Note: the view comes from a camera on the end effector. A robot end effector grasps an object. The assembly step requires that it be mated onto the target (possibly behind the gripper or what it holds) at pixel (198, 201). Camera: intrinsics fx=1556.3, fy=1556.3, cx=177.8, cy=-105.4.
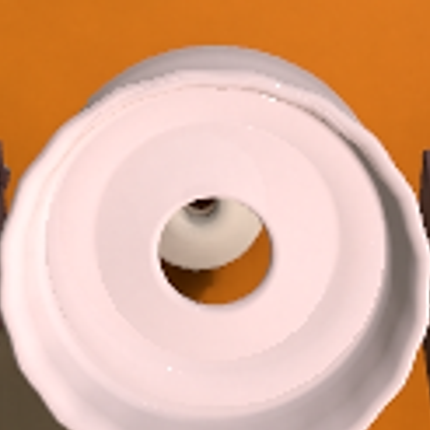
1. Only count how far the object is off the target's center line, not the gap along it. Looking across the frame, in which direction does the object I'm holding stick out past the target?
To the right.

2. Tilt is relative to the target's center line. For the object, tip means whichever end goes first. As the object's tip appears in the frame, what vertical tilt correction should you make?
Tip tilted down
